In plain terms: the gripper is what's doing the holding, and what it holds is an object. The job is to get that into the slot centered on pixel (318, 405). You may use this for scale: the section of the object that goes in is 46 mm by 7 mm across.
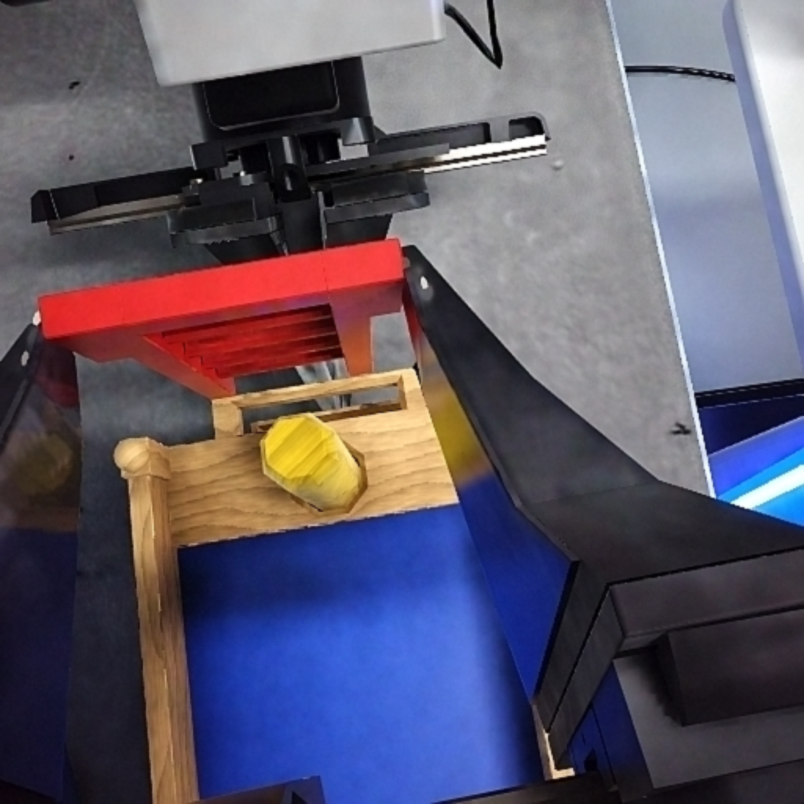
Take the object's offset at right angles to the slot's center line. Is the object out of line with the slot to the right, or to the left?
left
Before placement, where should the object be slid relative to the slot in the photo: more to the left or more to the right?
It should be slid more to the right.
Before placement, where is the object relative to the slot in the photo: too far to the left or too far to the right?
It's too far to the left.
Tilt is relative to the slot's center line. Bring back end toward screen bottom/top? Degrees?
Toward screen top, 6°
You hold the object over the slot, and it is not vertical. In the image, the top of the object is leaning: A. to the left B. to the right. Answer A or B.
B
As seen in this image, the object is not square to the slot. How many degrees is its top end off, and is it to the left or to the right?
4 degrees, to the right
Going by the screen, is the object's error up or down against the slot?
The error is up on the screen.
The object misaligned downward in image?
No
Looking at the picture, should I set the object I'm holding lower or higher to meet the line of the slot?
lower
